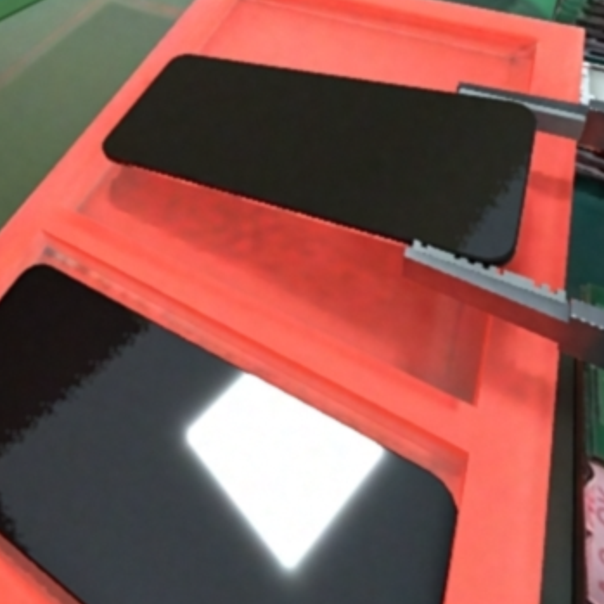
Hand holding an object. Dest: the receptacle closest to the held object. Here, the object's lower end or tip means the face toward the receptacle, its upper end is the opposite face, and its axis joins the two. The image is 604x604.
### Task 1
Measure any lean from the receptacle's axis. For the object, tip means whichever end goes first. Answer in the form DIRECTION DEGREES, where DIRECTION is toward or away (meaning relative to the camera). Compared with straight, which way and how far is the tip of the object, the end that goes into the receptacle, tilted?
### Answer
toward 3
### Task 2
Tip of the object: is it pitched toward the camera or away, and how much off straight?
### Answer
Toward, 3°
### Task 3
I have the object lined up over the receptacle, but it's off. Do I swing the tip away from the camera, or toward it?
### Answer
Away from the camera.
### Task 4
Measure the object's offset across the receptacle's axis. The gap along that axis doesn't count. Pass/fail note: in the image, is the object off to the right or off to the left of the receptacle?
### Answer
Off to the right
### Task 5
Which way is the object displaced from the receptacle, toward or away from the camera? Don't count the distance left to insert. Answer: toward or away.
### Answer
away
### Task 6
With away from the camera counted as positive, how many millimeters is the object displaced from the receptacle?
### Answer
15.6 mm
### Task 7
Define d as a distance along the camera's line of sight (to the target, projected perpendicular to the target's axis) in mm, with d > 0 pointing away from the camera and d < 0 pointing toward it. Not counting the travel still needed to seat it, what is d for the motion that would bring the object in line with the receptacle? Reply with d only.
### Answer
-15.6
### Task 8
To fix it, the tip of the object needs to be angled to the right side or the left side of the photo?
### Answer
It needs to be angled to the left side.
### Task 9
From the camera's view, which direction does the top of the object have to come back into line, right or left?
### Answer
Right
